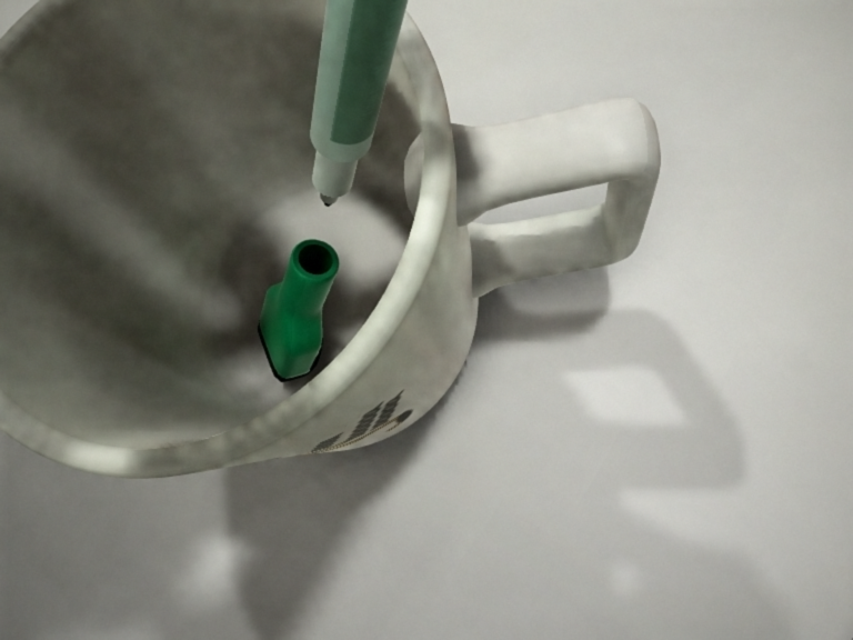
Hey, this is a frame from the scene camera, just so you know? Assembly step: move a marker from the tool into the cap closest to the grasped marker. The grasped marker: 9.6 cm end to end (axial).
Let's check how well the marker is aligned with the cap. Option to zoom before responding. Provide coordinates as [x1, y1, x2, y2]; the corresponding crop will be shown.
[190, 120, 420, 350]
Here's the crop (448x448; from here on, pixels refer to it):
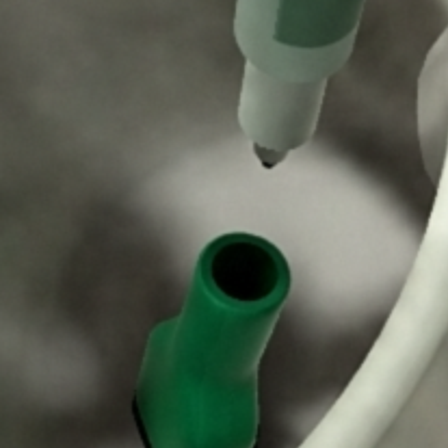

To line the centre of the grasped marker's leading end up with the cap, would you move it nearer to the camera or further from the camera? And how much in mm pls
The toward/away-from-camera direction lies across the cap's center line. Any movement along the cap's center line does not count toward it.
further, 1.1 mm

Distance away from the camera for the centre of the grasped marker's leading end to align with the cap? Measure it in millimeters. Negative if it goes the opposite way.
1.1

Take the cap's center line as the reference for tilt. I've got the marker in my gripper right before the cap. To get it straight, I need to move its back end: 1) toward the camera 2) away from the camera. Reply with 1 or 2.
2
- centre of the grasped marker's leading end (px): (267, 165)
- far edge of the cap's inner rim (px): (254, 244)
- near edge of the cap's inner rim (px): (235, 299)
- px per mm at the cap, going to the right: 9.5
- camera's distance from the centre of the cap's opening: 16.9 cm
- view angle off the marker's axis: 31 deg
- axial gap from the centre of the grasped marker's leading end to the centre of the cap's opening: 21.4 mm
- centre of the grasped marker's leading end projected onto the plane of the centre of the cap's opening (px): (230, 276)
